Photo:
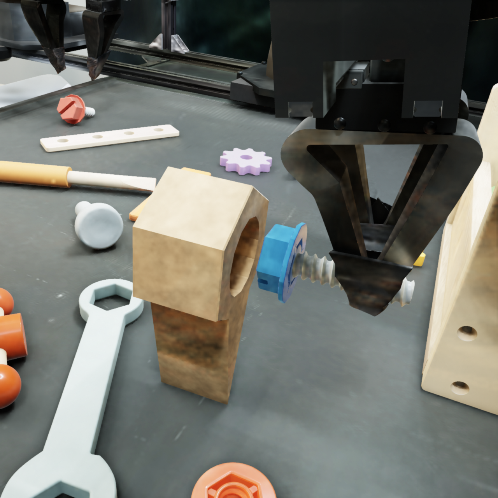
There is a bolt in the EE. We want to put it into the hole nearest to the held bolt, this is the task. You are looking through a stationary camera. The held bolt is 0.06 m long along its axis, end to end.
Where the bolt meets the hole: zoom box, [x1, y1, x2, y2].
[200, 130, 450, 380]
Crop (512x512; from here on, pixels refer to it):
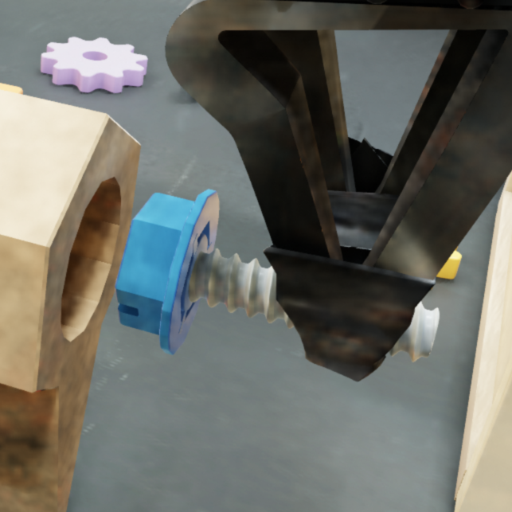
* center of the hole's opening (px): x=92, y=259
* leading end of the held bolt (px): x=135, y=257
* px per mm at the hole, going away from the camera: 1.2
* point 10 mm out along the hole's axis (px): x=137, y=271
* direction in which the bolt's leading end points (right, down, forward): [-0.94, -0.24, 0.26]
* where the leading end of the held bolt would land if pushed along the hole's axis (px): x=94, y=246

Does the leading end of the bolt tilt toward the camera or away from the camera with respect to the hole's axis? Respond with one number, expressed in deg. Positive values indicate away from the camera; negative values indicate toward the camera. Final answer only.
1

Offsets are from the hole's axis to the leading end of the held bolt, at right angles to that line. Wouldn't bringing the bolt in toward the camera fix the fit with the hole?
No

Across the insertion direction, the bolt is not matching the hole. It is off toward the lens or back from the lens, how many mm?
Toward the lens, 1.5 mm.
